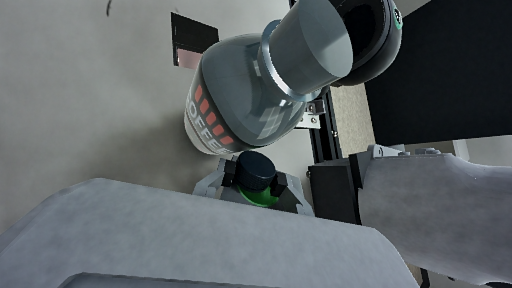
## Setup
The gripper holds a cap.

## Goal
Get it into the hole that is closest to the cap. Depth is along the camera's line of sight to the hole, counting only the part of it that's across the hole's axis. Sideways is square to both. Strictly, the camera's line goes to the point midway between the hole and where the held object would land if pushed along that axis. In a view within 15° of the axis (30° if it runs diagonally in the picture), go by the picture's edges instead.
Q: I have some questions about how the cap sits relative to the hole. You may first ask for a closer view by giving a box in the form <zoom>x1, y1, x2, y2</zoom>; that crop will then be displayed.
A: <zoom>180, 110, 290, 220</zoom>
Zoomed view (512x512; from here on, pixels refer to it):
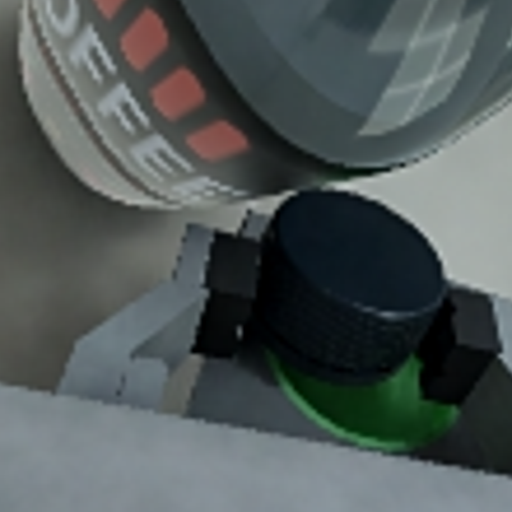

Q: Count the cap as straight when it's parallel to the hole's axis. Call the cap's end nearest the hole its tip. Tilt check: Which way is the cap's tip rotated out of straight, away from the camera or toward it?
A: The tip is rotated 4° toward the camera.

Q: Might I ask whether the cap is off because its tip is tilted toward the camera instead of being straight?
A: Yes

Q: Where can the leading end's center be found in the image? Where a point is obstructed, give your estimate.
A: [328, 311]

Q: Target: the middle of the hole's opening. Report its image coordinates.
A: [366, 349]

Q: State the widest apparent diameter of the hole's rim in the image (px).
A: 204 px

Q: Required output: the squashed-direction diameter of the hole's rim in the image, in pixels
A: 144 px

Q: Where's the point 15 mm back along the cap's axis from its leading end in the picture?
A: [355, 259]

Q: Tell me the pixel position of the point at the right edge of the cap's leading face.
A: [408, 359]

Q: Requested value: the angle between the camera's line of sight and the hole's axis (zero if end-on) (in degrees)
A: 45 degrees

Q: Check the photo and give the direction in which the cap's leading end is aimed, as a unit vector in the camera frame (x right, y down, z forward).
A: [-0.39, 0.79, 0.47]

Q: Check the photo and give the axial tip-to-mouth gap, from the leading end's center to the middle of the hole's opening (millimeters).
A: 4.3 mm

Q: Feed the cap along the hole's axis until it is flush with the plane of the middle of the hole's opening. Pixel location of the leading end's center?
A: [321, 323]

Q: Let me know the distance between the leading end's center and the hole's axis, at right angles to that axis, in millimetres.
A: 11.1 mm
